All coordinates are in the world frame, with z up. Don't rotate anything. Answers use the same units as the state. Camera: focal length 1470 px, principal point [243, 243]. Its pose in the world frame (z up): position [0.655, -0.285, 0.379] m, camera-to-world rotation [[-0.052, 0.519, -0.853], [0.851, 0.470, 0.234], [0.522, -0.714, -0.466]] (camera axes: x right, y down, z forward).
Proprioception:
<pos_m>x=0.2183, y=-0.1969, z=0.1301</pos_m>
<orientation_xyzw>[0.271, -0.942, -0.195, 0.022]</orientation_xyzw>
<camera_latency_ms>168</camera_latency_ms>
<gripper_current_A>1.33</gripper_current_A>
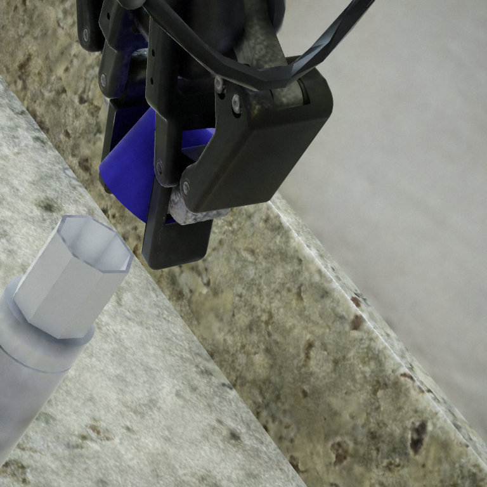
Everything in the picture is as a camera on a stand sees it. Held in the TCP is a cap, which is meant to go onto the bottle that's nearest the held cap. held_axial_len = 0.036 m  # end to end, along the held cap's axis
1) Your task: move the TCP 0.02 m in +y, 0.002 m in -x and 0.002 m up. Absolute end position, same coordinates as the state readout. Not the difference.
x=0.2163, y=-0.1769, z=0.1321
